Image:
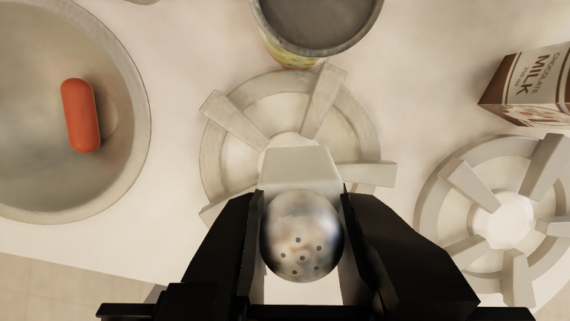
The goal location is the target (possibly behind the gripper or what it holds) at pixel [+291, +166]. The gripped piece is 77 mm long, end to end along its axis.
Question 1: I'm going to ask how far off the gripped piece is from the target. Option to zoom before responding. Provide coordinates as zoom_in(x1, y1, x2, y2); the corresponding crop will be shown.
zoom_in(190, 70, 410, 290)
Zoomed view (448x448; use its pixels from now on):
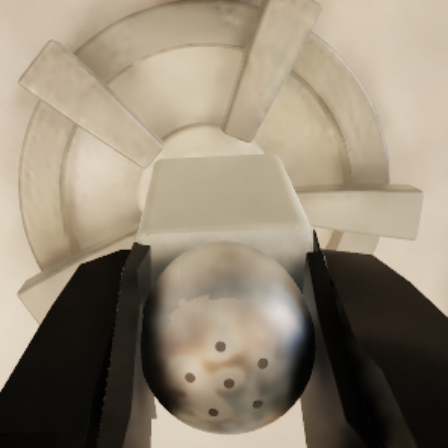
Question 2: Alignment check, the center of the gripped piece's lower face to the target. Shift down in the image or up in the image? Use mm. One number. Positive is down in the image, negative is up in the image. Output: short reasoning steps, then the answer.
Leading end at [219, 217], target at [207, 197]
Gap along the axis ≈ 38.6 mm
Pushed straight on, it lands at [209, 187]
Its miss has a component of 9.3 px up in the image
Scale that way ≈ 2.86 px/mm
Offset = 9.3 / 2.86 = 3.3 mm
Answer: 3.3
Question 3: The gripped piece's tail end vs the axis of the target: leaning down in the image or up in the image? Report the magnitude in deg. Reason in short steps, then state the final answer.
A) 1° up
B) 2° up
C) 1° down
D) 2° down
Leading end at [219, 217]
50 mm back along its center line: [226, 297]
If it were straight, that would be at [244, 290]
The difference has a component of 7.2 px down in the image
At about 5.33 px/mm, that's 7.2 / 5.33 = 1.4 mm
Its tail end leans asin(1.4 / 50) = 2° that way, so its leading end points up in the image
Answer: D
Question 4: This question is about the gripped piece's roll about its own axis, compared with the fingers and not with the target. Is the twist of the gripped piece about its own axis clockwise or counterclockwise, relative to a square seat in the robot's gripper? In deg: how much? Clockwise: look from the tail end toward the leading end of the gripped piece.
2° counterclockwise
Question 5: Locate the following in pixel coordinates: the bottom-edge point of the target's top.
[207, 247]
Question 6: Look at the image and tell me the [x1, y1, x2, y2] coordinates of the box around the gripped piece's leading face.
[152, 152, 282, 277]
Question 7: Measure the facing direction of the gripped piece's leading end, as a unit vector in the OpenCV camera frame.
[0.02, -0.22, 0.97]
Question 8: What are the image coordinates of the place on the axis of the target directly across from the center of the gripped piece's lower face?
[217, 228]
